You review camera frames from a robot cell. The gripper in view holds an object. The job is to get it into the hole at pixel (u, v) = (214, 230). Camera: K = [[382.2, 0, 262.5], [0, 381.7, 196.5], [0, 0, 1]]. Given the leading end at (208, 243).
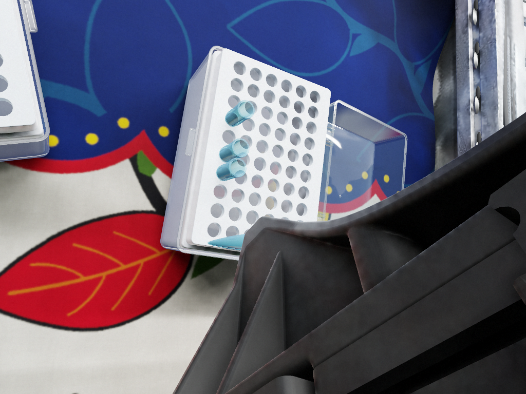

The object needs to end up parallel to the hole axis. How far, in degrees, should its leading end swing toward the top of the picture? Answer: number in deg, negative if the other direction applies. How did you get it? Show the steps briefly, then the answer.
Leading end at (208, 243)
30 mm back along its center line: (231, 242)
If it were straight, that would be at (231, 243)
The difference has a component of 1.1 px toward the top of the picture
At about 2.24 px/mm, that's 1.1 / 2.24 = 0.5 mm
Its rear end leans asin(0.5 / 30) = 1° that way, so its leading end points toward the bottom of the picture
Answer: +1
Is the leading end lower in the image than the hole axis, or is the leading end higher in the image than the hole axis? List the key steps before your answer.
Leading end at (208, 243), hole at (214, 230)
Gap along the axis ≈ 3.4 mm
Pushed straight in, it lands at (206, 242)
Its miss has a component of 12.7 px toward the bottom of the picture
Scale that way ≈ 1.9 px/mm
Offset = 12.7 / 1.9 = 6.7 mm
Answer: lower
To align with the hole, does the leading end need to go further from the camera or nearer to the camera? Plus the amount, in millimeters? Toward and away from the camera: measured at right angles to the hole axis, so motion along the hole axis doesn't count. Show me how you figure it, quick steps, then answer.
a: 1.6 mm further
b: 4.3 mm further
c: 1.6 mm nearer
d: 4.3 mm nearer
Leading end at (208, 243), hole at (214, 230)
Gap along the axis ≈ 3.4 mm
Pushed straight in, it lands at (206, 242)
Its miss has a component of 7.8 px nearer to the camera
Scale that way ≈ 1.8 px/mm
Offset = 7.8 / 1.8 = 4.3 mm
Answer: b
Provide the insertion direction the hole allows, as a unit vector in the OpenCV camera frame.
[-0.46, 0.10, 0.88]
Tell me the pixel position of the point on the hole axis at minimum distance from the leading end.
(216, 230)
